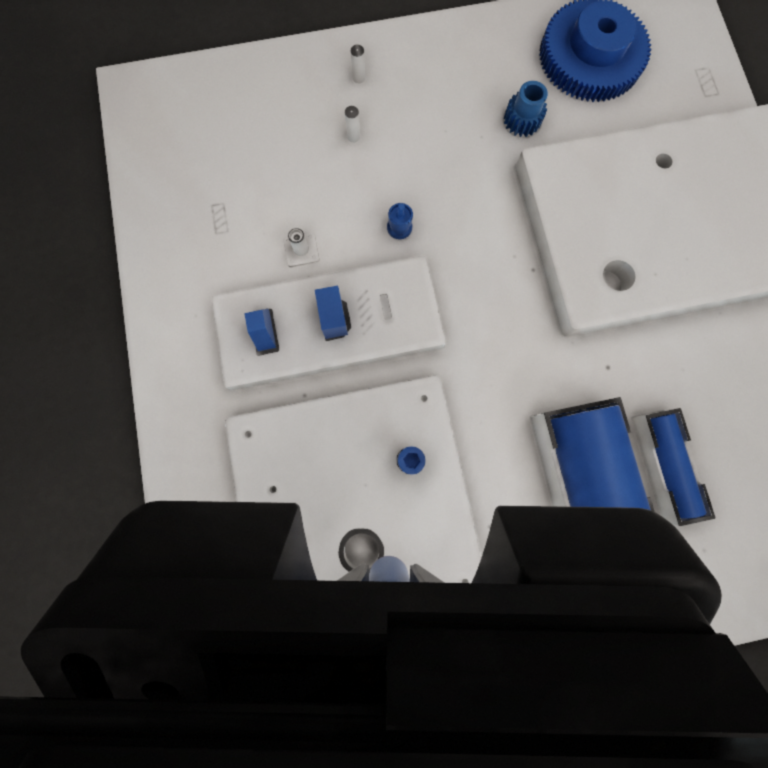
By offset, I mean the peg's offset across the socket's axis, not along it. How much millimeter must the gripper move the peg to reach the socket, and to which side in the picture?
12.6 mm to the left
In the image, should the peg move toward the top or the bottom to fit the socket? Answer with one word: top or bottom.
top
